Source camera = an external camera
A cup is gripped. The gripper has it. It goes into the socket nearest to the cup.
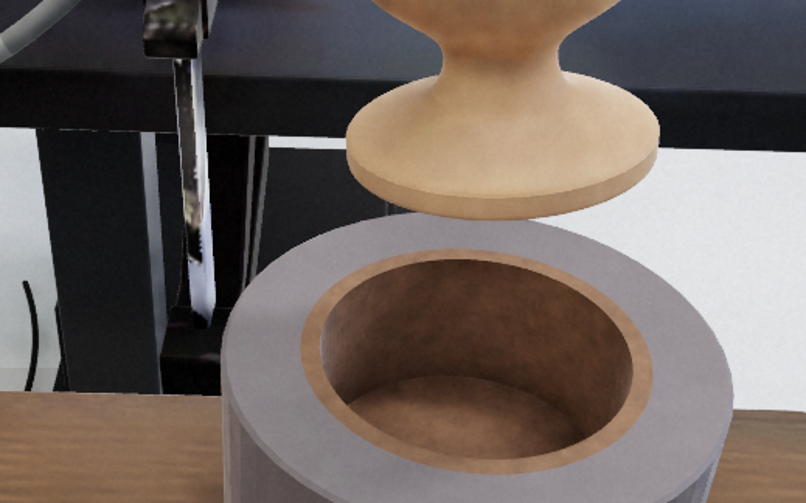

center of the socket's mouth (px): x=475, y=350

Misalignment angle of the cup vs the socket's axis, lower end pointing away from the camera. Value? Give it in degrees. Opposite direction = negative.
-6
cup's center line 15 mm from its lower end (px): x=500, y=44
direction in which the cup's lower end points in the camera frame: [0.07, 0.83, 0.55]

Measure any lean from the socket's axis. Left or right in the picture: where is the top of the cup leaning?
Left

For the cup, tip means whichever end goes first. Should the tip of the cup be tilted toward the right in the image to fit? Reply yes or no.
no
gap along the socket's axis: 34.3 mm
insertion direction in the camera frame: [-0.03, 0.76, 0.65]
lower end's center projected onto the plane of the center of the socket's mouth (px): x=474, y=350
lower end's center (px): x=500, y=153
